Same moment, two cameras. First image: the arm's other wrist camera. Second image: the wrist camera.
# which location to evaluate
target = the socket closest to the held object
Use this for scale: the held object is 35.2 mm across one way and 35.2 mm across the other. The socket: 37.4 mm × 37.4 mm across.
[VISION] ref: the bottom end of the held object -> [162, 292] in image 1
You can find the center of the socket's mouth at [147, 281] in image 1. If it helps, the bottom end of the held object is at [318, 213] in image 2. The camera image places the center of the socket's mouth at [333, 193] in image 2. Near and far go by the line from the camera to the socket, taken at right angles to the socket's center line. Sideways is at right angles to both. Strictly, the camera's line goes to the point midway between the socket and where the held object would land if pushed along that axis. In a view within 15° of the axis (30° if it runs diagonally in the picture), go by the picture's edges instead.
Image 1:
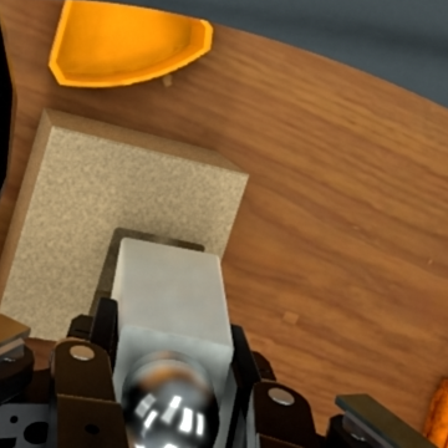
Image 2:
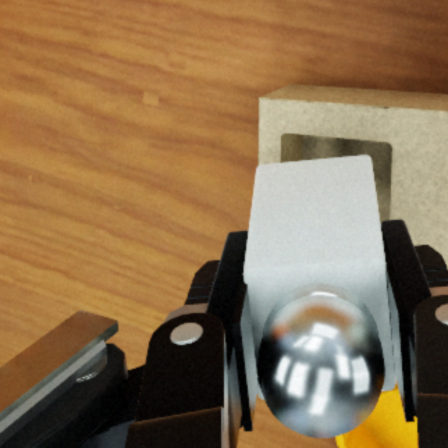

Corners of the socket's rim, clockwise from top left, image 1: [115, 226], [206, 245], [177, 333], [86, 318]
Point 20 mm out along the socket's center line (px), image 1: [162, 309]
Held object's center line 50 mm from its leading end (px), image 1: [166, 367]
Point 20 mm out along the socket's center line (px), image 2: [316, 214]
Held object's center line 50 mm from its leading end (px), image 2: [320, 302]
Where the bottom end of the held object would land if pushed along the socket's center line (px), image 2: [329, 200]
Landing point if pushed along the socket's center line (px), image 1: [152, 275]
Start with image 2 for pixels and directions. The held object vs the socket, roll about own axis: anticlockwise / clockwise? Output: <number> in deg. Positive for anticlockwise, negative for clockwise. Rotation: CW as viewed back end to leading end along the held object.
+7
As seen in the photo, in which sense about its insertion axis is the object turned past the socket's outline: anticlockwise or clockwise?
anticlockwise
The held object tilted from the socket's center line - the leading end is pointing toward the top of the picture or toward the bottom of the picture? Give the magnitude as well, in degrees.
Up, 2 degrees
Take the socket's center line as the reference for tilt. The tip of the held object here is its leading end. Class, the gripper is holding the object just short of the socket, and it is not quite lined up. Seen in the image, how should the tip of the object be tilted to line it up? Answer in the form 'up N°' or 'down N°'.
down 2°
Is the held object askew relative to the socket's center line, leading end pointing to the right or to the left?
Left
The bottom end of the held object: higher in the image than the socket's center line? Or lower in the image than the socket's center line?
Lower
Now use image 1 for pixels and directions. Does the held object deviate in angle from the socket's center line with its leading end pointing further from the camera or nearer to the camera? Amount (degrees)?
Further, 13 degrees
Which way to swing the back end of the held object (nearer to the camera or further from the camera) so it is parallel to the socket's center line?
Further
